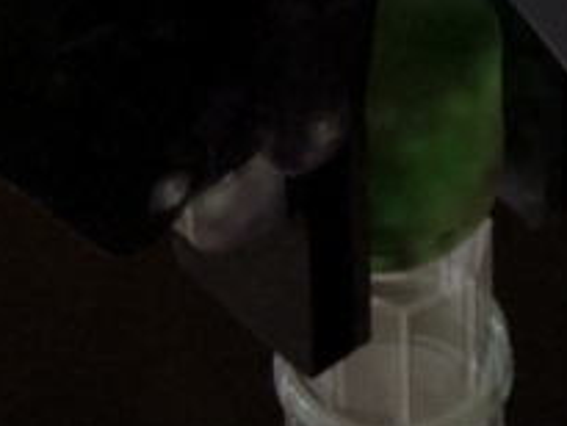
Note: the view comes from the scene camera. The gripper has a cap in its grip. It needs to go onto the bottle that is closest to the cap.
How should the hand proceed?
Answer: It's lined up and straight, so push it straight on.
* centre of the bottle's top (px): [390, 236]
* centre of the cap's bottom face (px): [373, 175]
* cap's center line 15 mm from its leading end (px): [372, 81]
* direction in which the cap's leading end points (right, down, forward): [0.00, 0.61, 0.79]

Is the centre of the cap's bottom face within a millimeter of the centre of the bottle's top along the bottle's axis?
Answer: no
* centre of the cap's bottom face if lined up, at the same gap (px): [388, 184]
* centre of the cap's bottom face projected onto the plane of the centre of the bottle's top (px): [375, 227]
